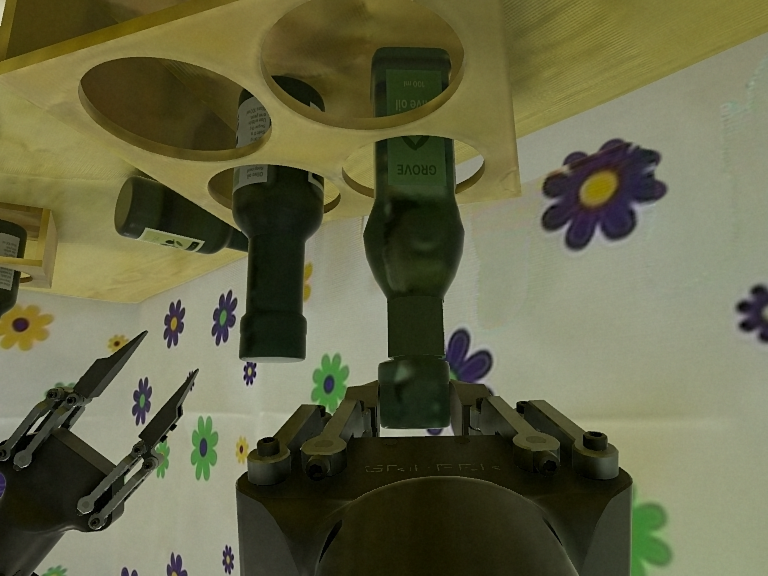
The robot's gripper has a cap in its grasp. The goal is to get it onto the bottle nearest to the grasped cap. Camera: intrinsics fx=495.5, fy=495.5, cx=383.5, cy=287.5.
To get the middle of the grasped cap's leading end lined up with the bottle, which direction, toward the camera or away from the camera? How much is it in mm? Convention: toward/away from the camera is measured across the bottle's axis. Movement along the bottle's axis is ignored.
Can't tell exactly from this view: probably between 14 mm toward and 4 mm away. A closer look or another angle would help.
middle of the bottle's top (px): (417, 357)
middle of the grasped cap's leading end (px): (413, 360)
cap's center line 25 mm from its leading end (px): (415, 418)
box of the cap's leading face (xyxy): [378, 357, 448, 363]
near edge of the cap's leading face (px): (413, 357)
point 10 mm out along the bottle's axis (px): (418, 380)
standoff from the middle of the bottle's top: 1 mm
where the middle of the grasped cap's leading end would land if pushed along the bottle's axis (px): (413, 358)
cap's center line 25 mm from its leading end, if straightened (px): (415, 418)
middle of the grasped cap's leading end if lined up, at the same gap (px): (417, 360)
